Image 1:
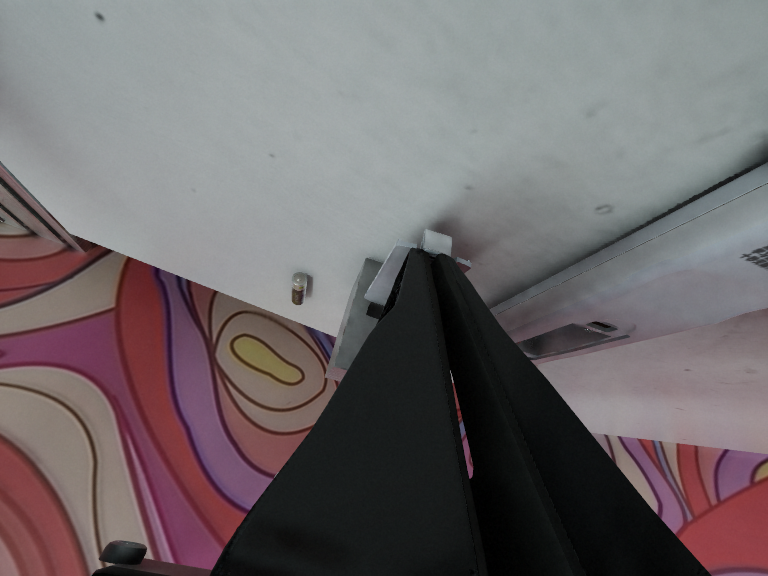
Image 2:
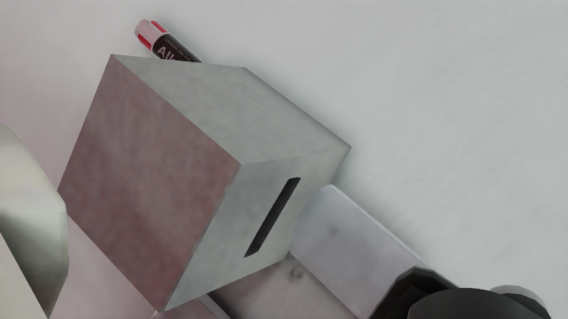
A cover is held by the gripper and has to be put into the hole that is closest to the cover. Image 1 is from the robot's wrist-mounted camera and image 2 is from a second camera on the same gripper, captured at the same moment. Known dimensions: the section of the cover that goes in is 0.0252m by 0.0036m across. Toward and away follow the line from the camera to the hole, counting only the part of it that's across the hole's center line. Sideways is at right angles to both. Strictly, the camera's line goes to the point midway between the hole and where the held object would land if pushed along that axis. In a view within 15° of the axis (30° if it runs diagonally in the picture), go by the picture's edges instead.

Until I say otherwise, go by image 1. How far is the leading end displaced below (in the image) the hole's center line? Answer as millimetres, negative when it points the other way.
-4
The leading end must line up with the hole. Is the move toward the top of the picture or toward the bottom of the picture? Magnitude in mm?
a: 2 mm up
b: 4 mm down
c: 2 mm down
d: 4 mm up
b
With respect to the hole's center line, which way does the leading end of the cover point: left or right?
Right
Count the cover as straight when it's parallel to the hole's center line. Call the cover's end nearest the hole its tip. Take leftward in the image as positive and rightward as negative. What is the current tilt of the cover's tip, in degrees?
-2°
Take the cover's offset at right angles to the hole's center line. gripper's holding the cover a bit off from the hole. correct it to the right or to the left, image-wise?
to the right
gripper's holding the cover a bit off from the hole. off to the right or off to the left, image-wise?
to the left
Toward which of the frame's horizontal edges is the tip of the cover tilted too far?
Toward the top edge
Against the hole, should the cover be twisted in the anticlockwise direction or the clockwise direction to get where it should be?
clockwise
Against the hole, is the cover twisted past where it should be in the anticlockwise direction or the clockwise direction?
anticlockwise
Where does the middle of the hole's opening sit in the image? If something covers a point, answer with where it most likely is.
(394, 317)
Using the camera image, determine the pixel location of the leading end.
(387, 304)
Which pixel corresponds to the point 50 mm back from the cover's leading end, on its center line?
(422, 266)
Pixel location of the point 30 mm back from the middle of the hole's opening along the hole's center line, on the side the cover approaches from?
(415, 297)
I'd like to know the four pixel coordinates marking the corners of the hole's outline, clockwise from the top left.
(369, 301), (422, 318), (419, 332), (365, 315)
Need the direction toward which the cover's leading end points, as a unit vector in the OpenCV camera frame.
[-0.23, 0.31, 0.92]
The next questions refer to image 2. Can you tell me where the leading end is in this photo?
(302, 212)
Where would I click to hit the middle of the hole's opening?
(271, 217)
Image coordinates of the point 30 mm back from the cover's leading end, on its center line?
(382, 281)
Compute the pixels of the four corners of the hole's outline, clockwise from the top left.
(287, 179), (302, 176), (257, 252), (241, 258)
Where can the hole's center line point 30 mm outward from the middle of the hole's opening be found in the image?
(350, 285)
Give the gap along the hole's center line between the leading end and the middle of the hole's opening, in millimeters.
6 mm
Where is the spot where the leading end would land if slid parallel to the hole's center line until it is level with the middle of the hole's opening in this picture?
(287, 199)
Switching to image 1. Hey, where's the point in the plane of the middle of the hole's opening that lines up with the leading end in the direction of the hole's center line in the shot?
(384, 308)
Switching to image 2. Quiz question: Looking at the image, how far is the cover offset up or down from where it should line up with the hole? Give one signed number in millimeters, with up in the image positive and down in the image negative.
+7 mm
